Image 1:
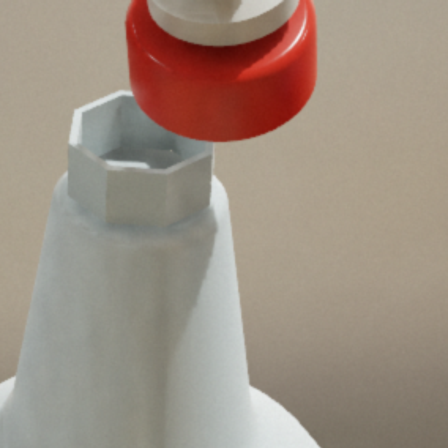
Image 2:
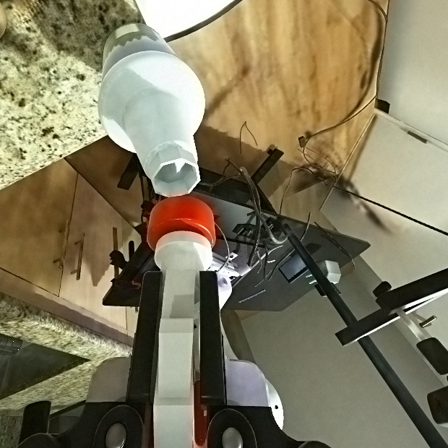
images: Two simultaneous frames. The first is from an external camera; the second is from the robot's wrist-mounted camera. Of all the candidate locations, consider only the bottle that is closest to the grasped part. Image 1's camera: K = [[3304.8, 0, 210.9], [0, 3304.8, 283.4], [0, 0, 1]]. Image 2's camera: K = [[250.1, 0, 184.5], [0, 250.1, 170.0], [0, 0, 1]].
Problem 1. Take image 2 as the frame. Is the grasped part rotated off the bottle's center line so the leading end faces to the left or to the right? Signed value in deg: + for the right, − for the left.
13.4
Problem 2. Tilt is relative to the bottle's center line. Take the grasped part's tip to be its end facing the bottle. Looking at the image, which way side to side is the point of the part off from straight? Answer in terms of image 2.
Right
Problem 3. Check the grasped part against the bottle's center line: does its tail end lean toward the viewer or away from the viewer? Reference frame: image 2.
toward
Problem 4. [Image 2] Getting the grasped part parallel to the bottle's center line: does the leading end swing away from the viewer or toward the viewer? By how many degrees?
toward, 4.5°
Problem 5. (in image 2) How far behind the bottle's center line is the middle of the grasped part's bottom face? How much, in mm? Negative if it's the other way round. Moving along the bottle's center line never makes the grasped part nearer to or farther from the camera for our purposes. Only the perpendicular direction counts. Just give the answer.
13.7
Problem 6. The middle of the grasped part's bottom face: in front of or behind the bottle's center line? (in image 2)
behind
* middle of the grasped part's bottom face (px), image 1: (223, 72)
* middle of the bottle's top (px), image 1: (143, 131)
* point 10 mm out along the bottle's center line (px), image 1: (144, 84)
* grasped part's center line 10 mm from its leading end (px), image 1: (221, 32)
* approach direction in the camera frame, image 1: [-0.04, 0.80, 0.59]
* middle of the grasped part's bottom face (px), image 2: (181, 219)
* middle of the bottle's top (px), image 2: (176, 179)
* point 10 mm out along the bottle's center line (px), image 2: (180, 191)
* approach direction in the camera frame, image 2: [-0.23, -0.60, 0.76]
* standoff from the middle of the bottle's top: 15.6 mm
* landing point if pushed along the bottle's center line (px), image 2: (175, 198)
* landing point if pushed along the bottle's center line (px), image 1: (219, 146)
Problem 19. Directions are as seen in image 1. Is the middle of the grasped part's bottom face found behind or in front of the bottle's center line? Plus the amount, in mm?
in front, 3.5 mm
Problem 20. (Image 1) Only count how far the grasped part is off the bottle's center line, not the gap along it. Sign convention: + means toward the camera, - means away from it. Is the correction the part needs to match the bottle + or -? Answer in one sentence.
The correction is -.
